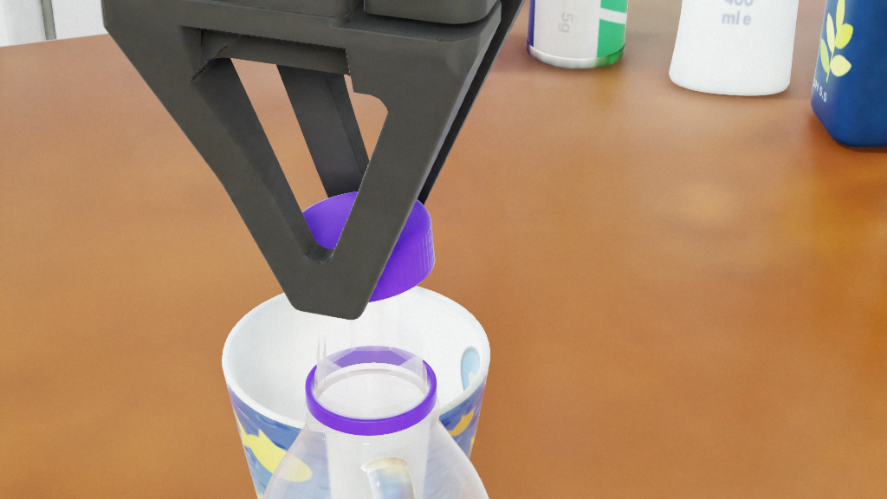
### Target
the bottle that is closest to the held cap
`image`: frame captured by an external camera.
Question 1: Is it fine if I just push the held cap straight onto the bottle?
Not yet. Swing the held cap's upper end 7° right and 2° toward the camera, pivoting on its leading end. Then slide it straight on.
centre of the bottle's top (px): (370, 345)
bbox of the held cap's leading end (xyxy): [295, 233, 434, 304]
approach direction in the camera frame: [-0.01, 0.86, 0.51]
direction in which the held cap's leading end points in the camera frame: [0.12, 0.87, 0.48]
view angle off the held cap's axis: 61°
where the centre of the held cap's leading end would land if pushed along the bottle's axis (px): (367, 345)
